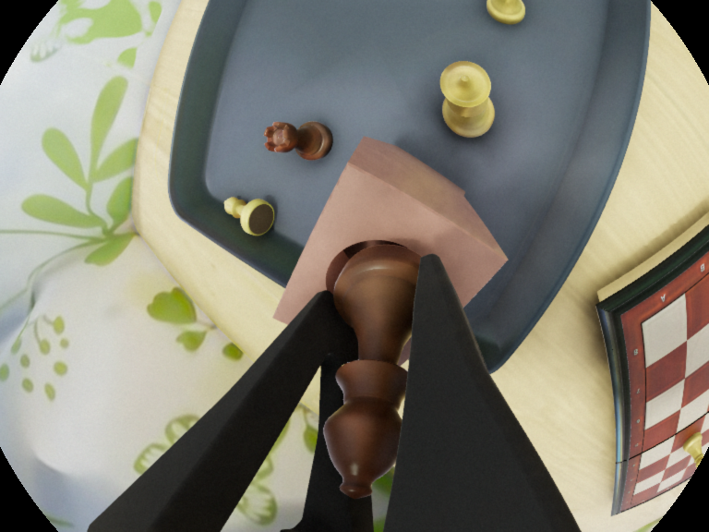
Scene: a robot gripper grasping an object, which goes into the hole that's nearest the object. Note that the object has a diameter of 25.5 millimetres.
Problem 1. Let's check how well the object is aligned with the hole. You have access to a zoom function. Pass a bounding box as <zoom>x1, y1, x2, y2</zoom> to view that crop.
<zoom>140, 102, 570, 532</zoom>
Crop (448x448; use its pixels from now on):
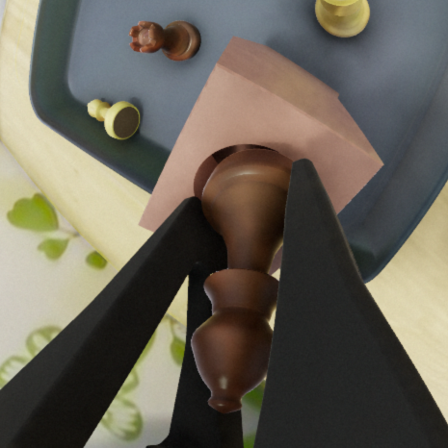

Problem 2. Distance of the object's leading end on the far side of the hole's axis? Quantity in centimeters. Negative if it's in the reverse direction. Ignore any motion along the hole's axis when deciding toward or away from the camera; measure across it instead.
-0.3

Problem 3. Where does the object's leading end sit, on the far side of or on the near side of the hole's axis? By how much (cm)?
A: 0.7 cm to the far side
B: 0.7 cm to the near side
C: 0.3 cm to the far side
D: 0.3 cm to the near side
D

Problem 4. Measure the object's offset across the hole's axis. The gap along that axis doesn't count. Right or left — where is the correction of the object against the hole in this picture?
Left

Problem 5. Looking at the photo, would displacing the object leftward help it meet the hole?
Yes

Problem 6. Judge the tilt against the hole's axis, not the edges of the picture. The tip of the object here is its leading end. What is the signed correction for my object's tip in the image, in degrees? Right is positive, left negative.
-4.4°

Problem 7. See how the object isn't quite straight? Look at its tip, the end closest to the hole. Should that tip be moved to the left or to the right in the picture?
Left

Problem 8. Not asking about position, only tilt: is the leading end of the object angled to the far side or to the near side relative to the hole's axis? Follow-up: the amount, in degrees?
near side, 1.4 deg

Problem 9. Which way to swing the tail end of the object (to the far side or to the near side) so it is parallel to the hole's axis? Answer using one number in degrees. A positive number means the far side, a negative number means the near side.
-1.4
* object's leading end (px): (259, 189)
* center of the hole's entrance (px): (247, 192)
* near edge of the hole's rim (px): (247, 144)
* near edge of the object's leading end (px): (260, 146)
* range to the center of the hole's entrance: 7.4 cm
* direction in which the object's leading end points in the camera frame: [0.18, -0.57, 0.80]
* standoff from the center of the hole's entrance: 0.3 cm
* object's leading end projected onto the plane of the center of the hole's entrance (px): (259, 182)
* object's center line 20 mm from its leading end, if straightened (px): (258, 253)
